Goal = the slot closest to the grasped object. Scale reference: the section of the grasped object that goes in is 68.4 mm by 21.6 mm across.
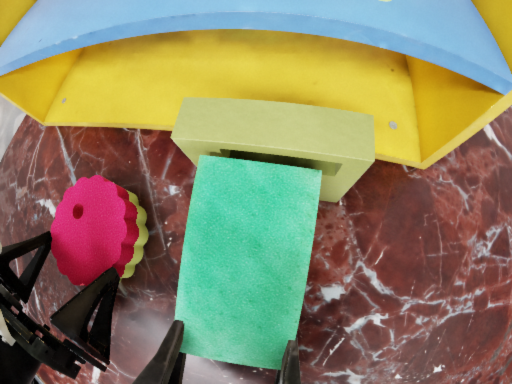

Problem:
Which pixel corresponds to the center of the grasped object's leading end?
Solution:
[260, 166]
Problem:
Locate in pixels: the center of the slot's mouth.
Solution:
[280, 162]
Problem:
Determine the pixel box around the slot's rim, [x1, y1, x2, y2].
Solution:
[219, 148, 343, 176]
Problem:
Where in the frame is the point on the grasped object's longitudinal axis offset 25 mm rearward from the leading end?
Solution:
[254, 208]
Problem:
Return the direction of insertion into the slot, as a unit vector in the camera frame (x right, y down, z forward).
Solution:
[0.16, -0.96, 0.24]
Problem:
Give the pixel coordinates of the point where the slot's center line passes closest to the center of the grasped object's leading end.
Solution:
[279, 168]
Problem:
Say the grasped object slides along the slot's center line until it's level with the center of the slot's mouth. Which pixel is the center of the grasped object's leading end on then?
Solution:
[261, 160]
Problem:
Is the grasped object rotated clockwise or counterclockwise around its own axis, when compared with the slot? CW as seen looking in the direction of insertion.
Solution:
clockwise
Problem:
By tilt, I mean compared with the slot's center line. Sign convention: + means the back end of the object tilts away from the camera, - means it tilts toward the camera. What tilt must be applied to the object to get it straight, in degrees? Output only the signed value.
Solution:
-6
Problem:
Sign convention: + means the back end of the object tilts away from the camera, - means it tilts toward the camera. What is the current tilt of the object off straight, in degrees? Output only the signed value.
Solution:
+6
